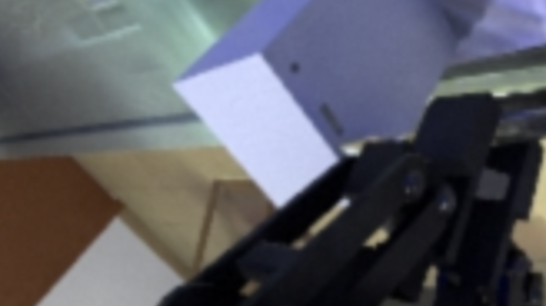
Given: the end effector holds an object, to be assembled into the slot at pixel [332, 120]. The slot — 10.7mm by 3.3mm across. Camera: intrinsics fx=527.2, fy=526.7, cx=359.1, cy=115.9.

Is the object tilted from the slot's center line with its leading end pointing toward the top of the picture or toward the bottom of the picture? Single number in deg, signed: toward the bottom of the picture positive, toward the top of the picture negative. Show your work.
Leading end at (349, 153)
50 mm back along its center line: (512, 128)
If it were straight, that would be at (513, 131)
The difference has a component of 2.7 px toward the top of the picture
At about 4.48 px/mm, that's 2.7 / 4.48 = 0.6 mm
Its back end leans asin(0.6 / 50) = 1° that way, so its leading end points toward the bottom of the picture
Answer: 1
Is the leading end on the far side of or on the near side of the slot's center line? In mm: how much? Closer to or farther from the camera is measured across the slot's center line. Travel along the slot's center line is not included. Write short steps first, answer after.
Leading end at (349, 153), slot at (332, 120)
Gap along the axis ≈ 1.1 mm
Pushed straight in, it lands at (346, 153)
Its miss has a component of 8.5 px to the far side
Scale that way ≈ 2.4 px/mm
Offset = 8.5 / 2.4 = 3.5 mm
Answer: 3.5 mm to the far side
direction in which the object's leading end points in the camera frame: [-0.74, 0.15, 0.65]
